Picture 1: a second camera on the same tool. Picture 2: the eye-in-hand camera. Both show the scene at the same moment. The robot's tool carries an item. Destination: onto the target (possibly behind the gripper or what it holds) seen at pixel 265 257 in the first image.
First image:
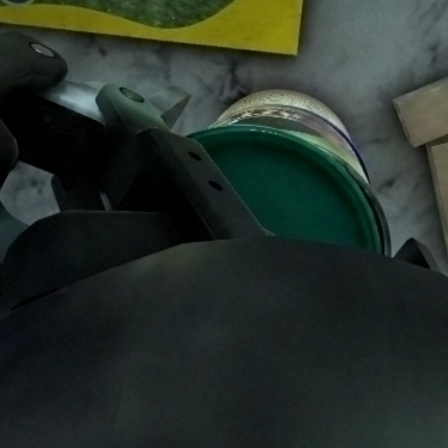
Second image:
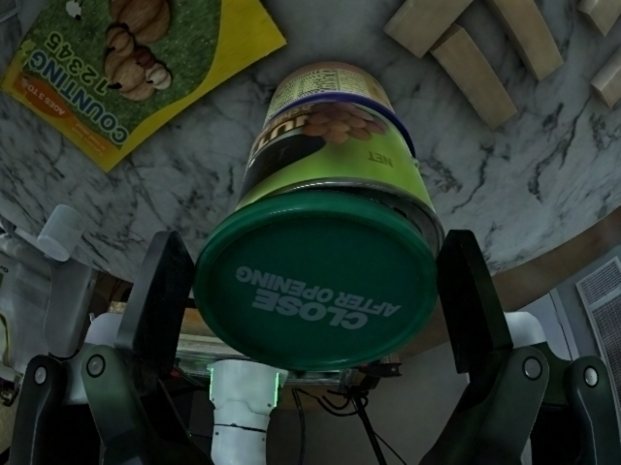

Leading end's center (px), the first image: (241, 262)
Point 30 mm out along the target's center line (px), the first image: (258, 303)
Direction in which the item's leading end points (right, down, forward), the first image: [-0.10, -0.09, 0.99]
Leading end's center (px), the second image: (315, 297)
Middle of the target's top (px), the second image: (336, 268)
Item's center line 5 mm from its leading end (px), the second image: (315, 307)
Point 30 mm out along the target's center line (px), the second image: (338, 343)
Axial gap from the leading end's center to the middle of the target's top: 12.3 mm
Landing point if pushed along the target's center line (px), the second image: (316, 269)
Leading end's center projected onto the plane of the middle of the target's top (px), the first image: (245, 246)
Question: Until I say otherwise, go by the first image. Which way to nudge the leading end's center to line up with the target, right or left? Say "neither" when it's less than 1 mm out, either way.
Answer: Right
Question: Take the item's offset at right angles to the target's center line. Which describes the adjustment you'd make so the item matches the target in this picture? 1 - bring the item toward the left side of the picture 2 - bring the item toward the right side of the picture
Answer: 2
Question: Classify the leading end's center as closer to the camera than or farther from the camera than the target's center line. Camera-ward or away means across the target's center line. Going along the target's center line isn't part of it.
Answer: Closer
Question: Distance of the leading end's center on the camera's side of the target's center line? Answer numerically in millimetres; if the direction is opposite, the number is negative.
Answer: 2.7
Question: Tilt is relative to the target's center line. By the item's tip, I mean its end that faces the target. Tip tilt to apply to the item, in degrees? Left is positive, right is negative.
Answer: -5°
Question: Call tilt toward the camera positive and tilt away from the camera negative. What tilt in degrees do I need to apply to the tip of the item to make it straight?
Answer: +12°
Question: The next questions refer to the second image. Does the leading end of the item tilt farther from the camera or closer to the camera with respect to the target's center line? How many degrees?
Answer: Farther, 13°
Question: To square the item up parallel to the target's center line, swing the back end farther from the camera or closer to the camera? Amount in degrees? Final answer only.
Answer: Farther, 13°
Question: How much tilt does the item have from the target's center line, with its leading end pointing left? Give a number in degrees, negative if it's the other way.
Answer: 1
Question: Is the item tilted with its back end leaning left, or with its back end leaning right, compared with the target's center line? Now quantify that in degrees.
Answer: Right, 1°
